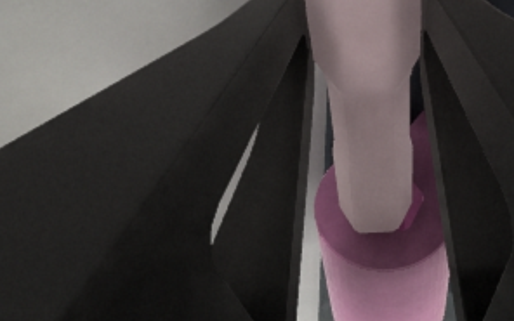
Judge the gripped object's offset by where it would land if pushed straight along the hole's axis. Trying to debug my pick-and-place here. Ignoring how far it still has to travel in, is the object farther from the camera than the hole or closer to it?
Closer
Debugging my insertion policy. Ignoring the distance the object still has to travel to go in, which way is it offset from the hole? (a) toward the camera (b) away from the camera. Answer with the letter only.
a
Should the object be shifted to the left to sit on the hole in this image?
No
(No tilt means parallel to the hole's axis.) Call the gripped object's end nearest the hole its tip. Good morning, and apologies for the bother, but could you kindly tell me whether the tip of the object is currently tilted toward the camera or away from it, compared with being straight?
Toward
